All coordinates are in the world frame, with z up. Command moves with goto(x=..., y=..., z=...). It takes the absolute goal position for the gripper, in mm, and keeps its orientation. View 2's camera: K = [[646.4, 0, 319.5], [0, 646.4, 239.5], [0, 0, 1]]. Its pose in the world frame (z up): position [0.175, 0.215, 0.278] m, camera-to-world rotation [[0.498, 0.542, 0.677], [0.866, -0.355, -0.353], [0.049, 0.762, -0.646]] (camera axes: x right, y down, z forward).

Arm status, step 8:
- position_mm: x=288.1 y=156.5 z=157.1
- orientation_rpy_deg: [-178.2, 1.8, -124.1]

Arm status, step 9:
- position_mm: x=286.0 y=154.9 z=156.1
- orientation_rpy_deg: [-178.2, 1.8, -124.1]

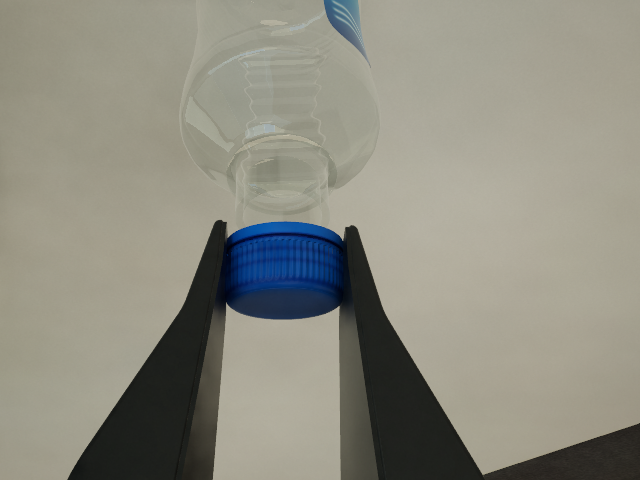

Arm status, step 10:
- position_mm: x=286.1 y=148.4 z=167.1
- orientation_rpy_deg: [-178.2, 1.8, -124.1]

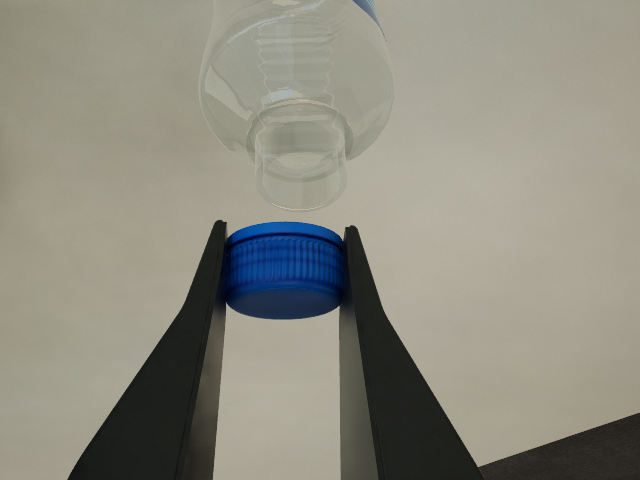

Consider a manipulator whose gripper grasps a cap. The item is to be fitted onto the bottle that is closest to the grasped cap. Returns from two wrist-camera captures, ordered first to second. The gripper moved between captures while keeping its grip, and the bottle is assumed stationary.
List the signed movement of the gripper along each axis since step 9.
x=0.1 y=-6.5 z=11.0
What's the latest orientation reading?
[-178.2, 1.8, -124.1]
